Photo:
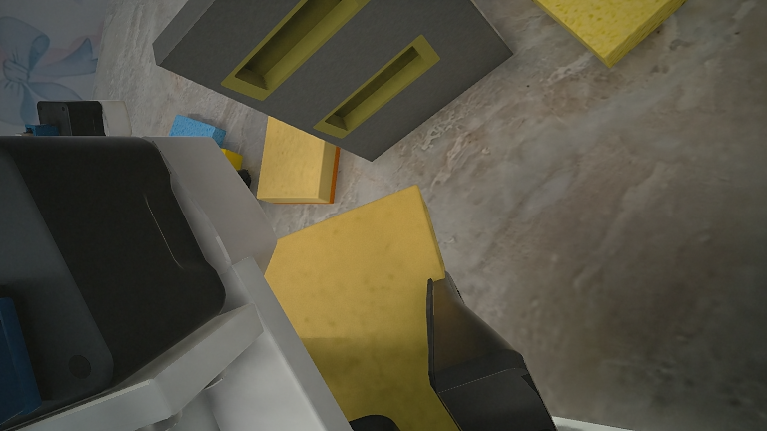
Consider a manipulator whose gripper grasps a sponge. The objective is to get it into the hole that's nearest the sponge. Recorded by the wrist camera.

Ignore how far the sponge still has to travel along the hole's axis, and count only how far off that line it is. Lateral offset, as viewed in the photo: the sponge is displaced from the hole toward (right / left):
Left
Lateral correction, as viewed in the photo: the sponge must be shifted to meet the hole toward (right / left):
Right
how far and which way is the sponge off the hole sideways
7 mm left
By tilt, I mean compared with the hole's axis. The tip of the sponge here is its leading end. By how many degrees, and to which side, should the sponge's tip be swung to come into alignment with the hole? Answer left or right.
5.7 degrees, left
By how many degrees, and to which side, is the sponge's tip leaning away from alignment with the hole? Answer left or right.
5.7 degrees, right
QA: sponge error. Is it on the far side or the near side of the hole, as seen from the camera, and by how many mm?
Far side, 2 mm
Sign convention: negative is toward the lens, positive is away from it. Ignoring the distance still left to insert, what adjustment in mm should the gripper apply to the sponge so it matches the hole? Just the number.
-2
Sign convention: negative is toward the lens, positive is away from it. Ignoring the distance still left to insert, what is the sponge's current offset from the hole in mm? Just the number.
2
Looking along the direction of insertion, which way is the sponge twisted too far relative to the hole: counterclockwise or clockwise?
clockwise
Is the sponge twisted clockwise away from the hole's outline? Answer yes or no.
Yes
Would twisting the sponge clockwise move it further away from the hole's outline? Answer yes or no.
Yes
